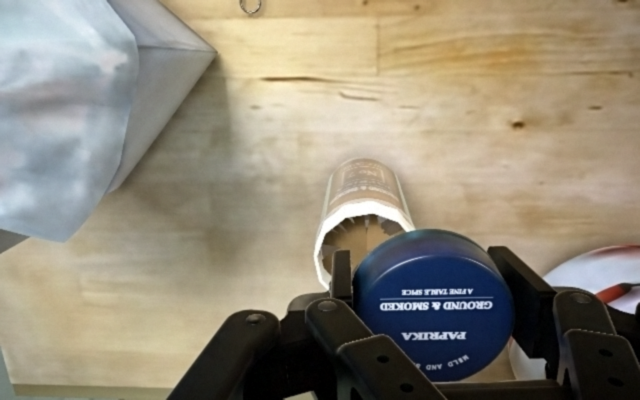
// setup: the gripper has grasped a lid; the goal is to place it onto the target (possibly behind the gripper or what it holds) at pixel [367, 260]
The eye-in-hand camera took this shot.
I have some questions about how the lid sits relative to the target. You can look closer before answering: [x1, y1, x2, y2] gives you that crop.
[210, 60, 550, 400]
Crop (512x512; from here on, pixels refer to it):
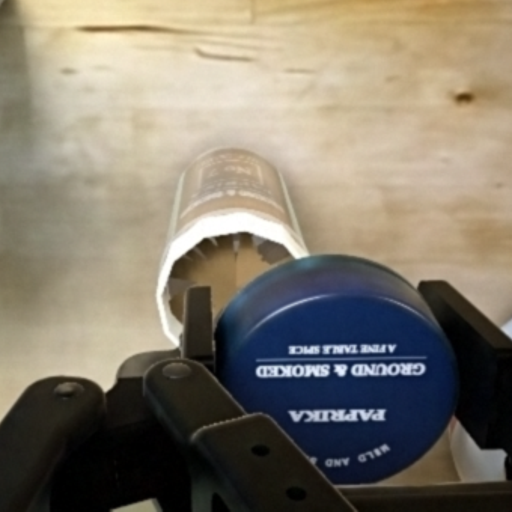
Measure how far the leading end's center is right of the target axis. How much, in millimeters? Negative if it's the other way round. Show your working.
Leading end at [322, 355], target at [237, 302]
Gap along the axis ≈ 34.9 mm
Pushed straight on, it lands at [303, 292]
Its miss has a component of 66.7 px right
Scale that way ≈ 3.6 px/mm
Offset = 66.7 / 3.6 = 18.5 mm
Answer: 18.5
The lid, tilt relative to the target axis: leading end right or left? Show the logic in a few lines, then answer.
Leading end at [322, 355]
10 mm back along its center line: [331, 381]
If it were straight, that would be at [329, 378]
The difference has a component of 1.4 px right
At about 4.71 px/mm, that's 1.4 / 4.71 = 0.3 mm
Its rear end leans asin(0.3 / 10) = 2° that way, so its leading end points left
Answer: Left
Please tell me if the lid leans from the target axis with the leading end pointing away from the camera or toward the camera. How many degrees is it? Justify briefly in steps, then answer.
Leading end at [322, 355]
10 mm back along its center line: [331, 381]
If it were straight, that would be at [329, 378]
The difference has a component of 3.3 px away from the camera
At about 4.06 px/mm, that's 3.3 / 4.06 = 0.8 mm
Its rear end leans asin(0.8 / 10) = 5° that way, so its leading end points toward the camera
Answer: Toward, 5°
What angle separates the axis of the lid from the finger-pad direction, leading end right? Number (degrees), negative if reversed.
1
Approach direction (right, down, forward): [0.06, -0.30, 0.95]
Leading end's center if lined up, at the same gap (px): [242, 367]
